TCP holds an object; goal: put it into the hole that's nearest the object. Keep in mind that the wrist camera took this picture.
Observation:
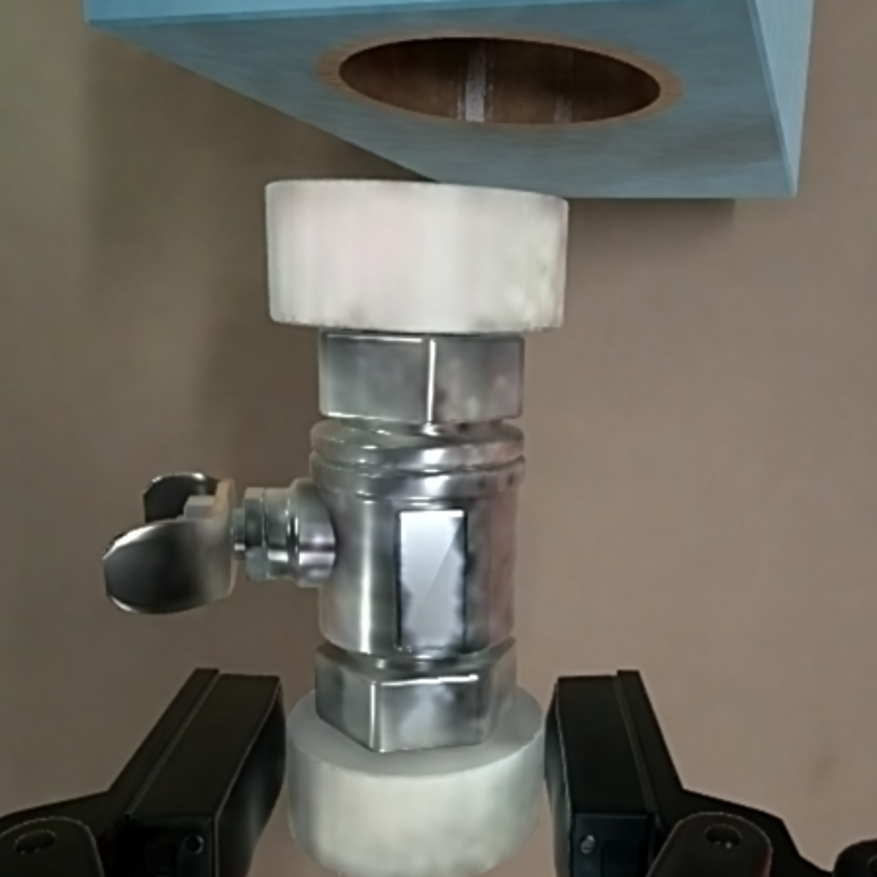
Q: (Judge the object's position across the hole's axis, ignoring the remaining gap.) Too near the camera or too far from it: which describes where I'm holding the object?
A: Too far from it.
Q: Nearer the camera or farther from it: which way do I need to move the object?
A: Nearer the camera.
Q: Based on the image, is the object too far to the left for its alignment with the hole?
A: Yes
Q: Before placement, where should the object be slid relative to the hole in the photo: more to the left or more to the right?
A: It should be slid more to the right.
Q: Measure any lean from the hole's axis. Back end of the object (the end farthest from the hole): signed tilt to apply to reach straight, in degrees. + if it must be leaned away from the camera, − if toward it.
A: -4°
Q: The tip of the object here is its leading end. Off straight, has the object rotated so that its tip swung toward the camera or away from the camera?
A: Toward the camera
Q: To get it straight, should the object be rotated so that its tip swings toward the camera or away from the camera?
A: Away from the camera
